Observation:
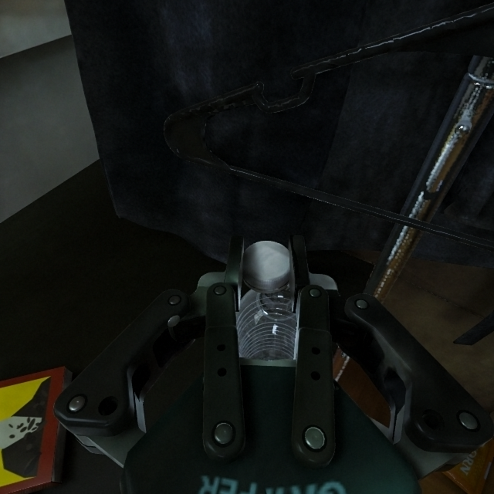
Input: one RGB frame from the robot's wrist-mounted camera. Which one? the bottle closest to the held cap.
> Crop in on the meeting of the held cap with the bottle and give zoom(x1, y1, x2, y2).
zoom(210, 230, 320, 340)
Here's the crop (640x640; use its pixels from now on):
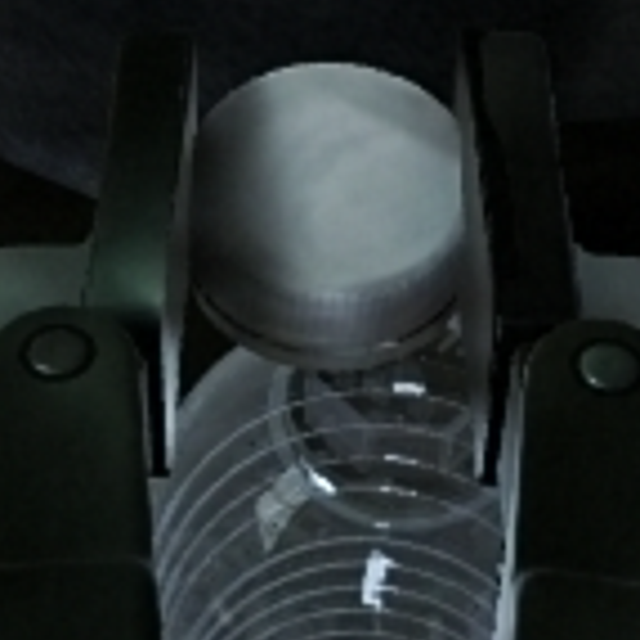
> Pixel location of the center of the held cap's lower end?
(328, 246)
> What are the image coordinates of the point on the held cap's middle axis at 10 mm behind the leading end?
(330, 182)
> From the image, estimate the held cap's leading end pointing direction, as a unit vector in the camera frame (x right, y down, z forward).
[0.03, 0.64, 0.76]
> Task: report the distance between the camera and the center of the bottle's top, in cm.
19.8 cm
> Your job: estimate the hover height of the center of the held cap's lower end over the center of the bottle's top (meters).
0.0221 m
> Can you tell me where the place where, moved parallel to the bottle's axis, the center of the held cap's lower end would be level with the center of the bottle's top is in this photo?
(324, 368)
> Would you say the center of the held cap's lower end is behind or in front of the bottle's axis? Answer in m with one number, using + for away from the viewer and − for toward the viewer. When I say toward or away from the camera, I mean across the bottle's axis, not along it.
-0.0034
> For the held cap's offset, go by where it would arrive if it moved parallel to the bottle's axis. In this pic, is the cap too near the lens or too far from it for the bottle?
Too near
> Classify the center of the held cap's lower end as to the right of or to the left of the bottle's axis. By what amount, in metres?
Left, 0.0084 m
